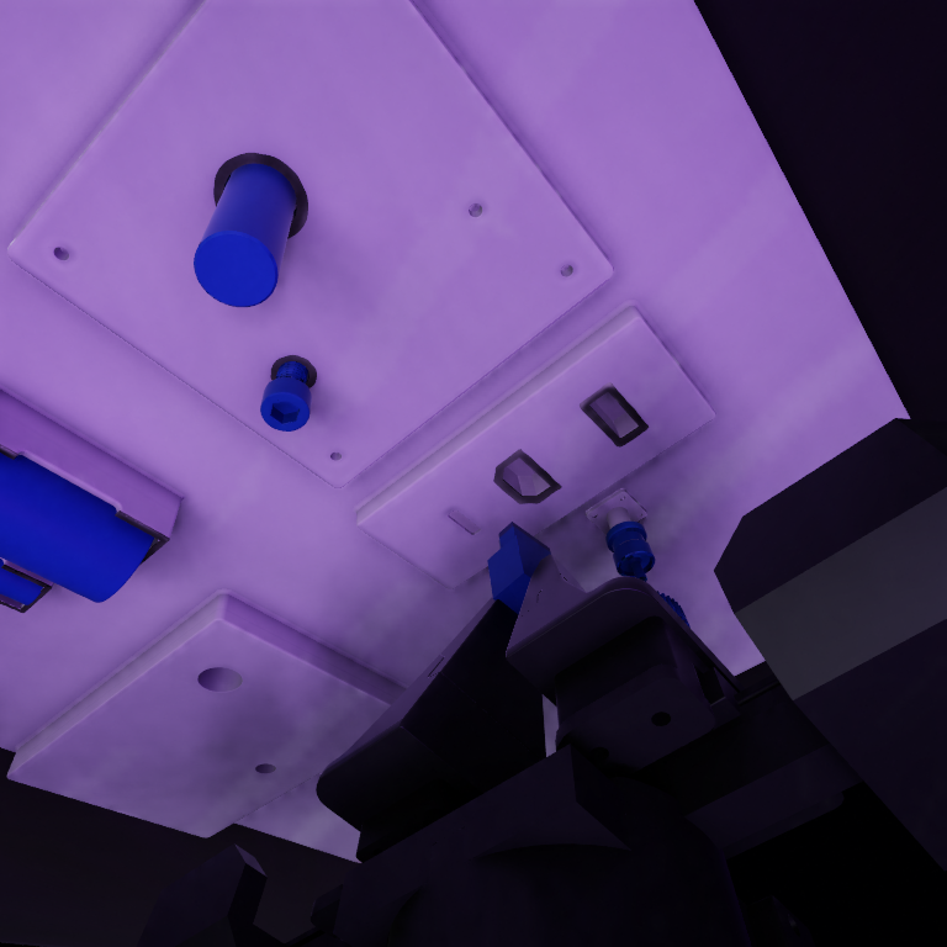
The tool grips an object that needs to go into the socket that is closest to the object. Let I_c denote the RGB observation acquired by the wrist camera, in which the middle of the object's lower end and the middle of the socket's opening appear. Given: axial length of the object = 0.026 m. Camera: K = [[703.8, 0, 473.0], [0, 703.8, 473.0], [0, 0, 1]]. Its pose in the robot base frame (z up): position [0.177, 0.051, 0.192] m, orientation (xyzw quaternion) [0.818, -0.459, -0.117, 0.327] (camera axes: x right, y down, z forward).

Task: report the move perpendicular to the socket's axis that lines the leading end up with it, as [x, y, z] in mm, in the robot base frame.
[3.8, -3.7, 0.0]
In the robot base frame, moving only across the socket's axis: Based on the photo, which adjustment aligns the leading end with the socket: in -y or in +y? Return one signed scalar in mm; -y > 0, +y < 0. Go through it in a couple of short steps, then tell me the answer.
Move right ≈ 5.3 mm, along [0.72, -0.69, 0.00]
Move away from the camera ≈ 0.0 mm, along [-0.69, -0.72, 0.00]
y: 5.3 × -0.69 + 0.0 × -0.72 = -3.7 mm
Answer: 3.7
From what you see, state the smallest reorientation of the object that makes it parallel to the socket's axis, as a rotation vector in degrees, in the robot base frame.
[5, -4, 0]
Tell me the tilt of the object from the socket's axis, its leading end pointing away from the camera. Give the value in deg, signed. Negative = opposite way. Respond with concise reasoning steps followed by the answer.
If it were straight, the object would be seen about 47° from end-on
It's seen about 40° from end-on
Its back end leans 47 - 40 = 7° towards the camera, so its leading end points away from the camera
Answer: 7
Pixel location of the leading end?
(522, 542)
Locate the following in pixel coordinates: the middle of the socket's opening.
(524, 480)
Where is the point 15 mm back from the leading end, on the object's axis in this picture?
(529, 575)
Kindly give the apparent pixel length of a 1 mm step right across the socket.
3.0
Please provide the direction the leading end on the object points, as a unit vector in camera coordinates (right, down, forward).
[-0.08, -0.56, 0.83]
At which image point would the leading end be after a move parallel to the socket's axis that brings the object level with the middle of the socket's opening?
(508, 484)
